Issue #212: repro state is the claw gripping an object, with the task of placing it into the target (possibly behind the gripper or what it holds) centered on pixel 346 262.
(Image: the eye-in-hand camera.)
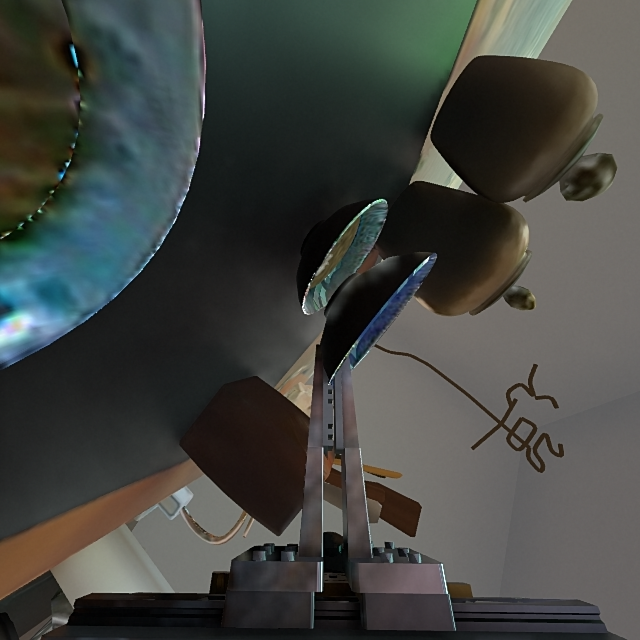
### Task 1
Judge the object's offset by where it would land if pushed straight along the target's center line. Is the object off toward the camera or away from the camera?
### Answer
toward the camera
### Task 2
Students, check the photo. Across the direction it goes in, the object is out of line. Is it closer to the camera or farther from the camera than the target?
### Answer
Closer
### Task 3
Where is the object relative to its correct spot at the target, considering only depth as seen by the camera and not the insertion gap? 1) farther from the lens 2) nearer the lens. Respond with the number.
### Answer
2
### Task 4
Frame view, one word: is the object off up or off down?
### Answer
down
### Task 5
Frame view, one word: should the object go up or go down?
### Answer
up
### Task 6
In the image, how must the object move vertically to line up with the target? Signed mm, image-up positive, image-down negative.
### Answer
+17 mm
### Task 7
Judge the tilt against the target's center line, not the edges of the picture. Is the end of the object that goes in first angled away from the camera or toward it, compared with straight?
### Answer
away
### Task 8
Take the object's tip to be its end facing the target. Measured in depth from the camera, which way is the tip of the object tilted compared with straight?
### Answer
Away from the camera
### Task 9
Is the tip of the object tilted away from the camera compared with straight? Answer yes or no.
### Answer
yes
